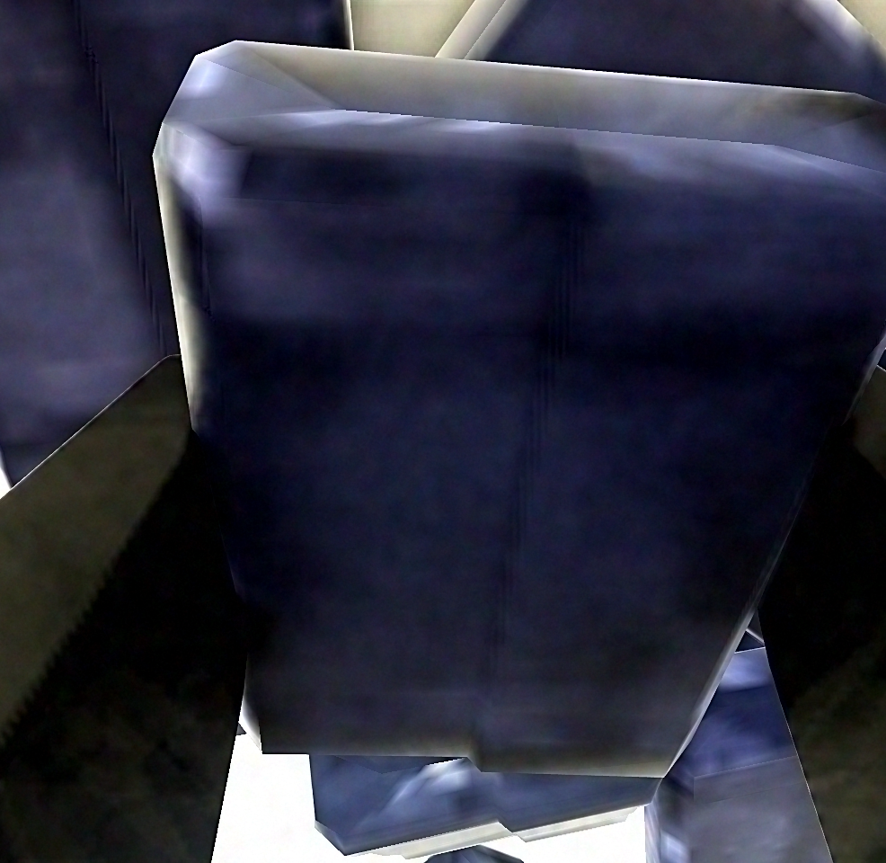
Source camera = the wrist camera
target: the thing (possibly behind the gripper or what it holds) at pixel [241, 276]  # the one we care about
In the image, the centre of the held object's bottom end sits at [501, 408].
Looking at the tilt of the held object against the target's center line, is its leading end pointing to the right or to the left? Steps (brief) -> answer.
Leading end at [501, 408]
10 mm back along its center line: [506, 523]
If it were straight, that would be at [526, 513]
The difference has a component of 19.3 px to the left
At about 17.1 px/mm, that's 19.3 / 17.1 = 1.1 mm
Its back end leans asin(1.1 / 10) = 6° that way, so its leading end points to the right
=> Right
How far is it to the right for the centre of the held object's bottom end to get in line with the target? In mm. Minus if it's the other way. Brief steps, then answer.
Leading end at [501, 408], target at [241, 276]
Gap along the axis ≈ 13.5 mm
Pushed straight on, it lands at [475, 302]
Its miss has a component of 232.2 px to the right
Scale that way ≈ 13.43 px/mm
Offset = 232.2 / 13.43 = 17.3 mm
=> -17.3
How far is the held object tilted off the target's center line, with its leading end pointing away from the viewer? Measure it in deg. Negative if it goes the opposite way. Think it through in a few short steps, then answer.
Leading end at [501, 408]
10 mm back along its center line: [506, 523]
If it were straight, that would be at [526, 513]
The difference has a component of 10.6 px away from the viewer
At about 12.54 px/mm, that's 10.6 / 12.54 = 0.8 mm
Its back end leans asin(0.8 / 10) = 5° that way, so its leading end points toward the viewer
=> -5
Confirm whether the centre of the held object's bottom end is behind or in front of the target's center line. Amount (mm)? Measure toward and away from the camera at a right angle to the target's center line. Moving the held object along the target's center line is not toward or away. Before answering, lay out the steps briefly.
Leading end at [501, 408], target at [241, 276]
Gap along the axis ≈ 13.5 mm
Pushed straight on, it lands at [475, 302]
Its miss has a component of 37.0 px away from the viewer
Scale that way ≈ 11.7 px/mm
Offset = 37.0 / 11.7 = 3.2 mm
=> 3.2 mm behind
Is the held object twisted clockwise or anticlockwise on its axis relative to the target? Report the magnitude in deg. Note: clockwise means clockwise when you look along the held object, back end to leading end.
6° clockwise
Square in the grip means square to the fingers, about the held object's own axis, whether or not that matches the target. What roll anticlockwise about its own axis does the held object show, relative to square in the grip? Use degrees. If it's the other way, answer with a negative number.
-6
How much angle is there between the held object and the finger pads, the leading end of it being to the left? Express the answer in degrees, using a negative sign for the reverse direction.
-2
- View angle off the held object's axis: 42°
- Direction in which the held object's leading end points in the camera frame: [0.00, -0.69, 0.73]
